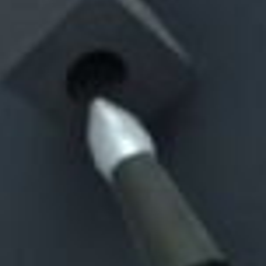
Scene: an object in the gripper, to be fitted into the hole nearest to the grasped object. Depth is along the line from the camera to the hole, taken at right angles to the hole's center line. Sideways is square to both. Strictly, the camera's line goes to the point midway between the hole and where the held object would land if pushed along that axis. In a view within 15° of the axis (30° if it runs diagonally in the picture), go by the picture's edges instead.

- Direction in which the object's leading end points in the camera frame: [-0.38, -0.64, 0.67]
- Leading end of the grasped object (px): x=97, y=103
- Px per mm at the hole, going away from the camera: 5.7
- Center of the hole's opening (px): x=96, y=78
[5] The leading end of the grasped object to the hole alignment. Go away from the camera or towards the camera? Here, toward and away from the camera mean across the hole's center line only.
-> Towards
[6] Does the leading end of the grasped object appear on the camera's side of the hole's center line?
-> No
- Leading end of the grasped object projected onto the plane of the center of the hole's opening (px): x=92, y=96
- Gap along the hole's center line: 2 mm
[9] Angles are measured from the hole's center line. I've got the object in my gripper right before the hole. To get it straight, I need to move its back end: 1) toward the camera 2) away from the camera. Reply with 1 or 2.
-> 1
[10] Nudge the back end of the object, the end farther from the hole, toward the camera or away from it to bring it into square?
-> Toward the camera
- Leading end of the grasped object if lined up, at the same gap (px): x=100, y=85
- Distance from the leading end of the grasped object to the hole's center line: 3 mm
